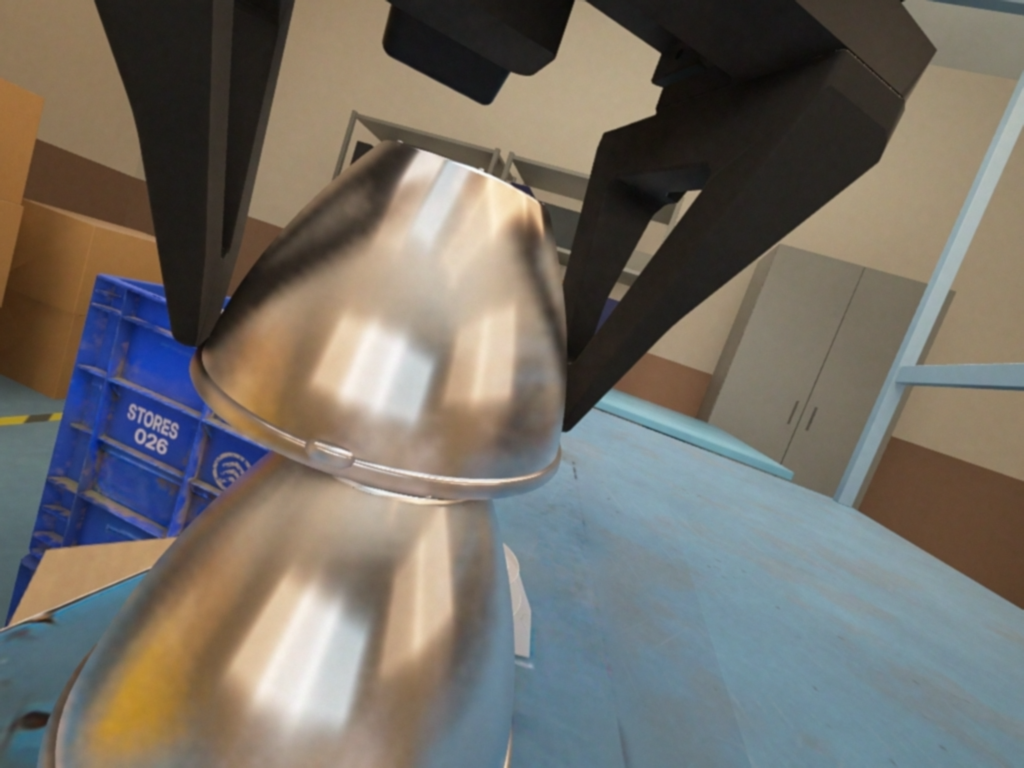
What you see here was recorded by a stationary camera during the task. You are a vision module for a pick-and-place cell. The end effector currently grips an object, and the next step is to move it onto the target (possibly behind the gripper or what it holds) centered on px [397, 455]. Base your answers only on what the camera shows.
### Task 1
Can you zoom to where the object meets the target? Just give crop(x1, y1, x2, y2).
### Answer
crop(40, 170, 580, 710)
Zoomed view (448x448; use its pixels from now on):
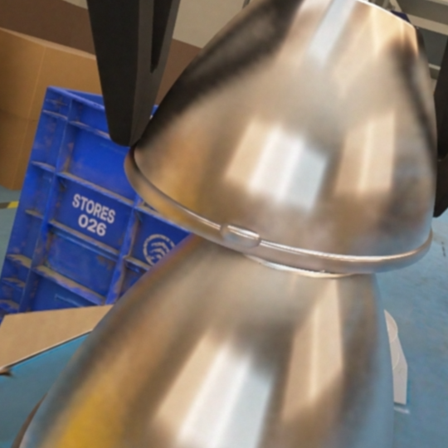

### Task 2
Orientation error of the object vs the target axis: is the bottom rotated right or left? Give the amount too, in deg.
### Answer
0 degrees

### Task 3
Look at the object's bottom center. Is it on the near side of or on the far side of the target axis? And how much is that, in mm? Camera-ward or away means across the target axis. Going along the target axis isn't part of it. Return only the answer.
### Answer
Far side, 20 mm

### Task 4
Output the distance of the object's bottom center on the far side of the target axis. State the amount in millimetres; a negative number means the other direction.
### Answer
20

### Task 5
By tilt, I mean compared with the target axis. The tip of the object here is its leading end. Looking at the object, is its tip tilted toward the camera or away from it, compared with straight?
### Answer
away

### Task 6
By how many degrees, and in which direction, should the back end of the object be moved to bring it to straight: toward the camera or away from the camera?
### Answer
7°, away from the camera

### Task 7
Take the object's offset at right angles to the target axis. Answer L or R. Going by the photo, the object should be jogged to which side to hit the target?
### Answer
R

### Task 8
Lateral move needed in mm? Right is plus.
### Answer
3 mm

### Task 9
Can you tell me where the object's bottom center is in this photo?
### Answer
[296, 190]

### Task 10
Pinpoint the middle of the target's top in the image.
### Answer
[296, 236]

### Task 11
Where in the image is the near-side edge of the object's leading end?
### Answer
[268, 261]

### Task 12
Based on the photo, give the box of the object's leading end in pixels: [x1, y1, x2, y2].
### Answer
[123, 136, 430, 274]

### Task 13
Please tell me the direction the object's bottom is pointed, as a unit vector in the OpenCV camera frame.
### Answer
[-0.35, 0.91, 0.23]

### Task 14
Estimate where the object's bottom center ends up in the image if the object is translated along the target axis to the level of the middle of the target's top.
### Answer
[290, 208]

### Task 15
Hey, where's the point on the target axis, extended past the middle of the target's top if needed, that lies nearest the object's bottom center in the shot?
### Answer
[303, 215]

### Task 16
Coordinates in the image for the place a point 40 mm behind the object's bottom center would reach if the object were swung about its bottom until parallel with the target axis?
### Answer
[347, 33]
